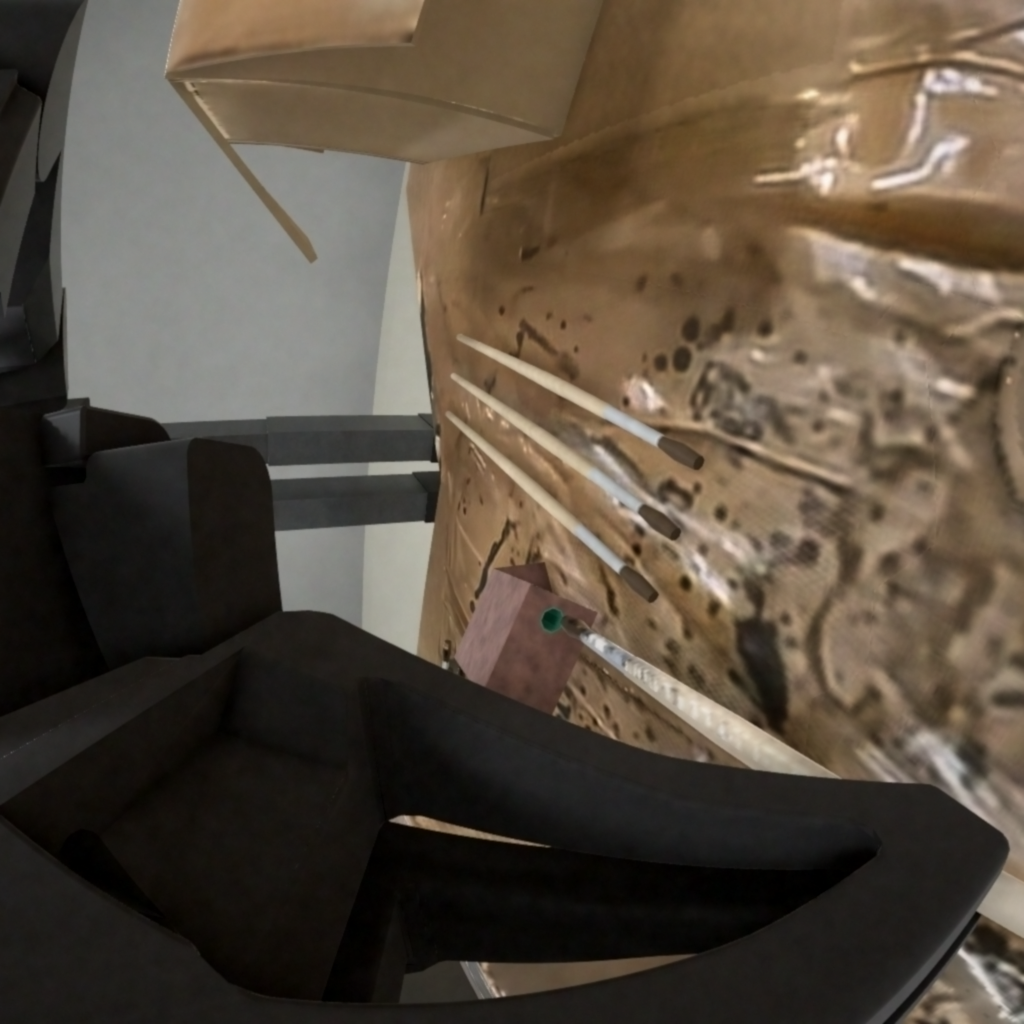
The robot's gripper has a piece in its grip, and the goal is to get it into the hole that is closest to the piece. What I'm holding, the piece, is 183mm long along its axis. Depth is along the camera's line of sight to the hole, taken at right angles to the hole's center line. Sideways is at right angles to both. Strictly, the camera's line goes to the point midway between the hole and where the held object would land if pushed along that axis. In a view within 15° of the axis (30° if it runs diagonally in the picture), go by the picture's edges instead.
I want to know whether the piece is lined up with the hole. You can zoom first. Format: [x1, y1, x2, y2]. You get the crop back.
[540, 570, 640, 670]
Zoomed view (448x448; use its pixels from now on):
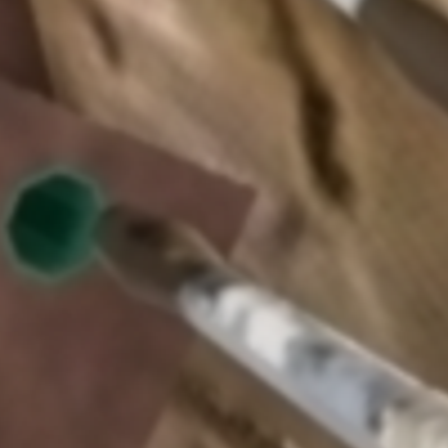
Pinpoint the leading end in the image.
[120, 232]
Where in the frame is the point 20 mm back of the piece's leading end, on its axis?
[232, 310]
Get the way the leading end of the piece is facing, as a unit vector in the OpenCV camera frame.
[-0.23, -0.03, 0.97]
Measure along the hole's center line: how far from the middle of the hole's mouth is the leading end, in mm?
9.9 mm
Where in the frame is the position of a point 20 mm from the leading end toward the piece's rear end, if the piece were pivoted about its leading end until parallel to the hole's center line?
[249, 298]
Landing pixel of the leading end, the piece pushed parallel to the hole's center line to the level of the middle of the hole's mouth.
[67, 205]
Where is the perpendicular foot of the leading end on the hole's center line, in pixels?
[107, 252]
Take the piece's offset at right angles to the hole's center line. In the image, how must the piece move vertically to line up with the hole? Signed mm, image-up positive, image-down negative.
-1.6 mm
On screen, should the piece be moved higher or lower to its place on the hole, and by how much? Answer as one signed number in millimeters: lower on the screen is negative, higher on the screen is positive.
-1.6 mm
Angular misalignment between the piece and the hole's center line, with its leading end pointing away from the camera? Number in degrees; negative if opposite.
2
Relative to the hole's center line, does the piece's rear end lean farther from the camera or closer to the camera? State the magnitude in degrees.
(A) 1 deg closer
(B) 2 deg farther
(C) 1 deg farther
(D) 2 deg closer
D
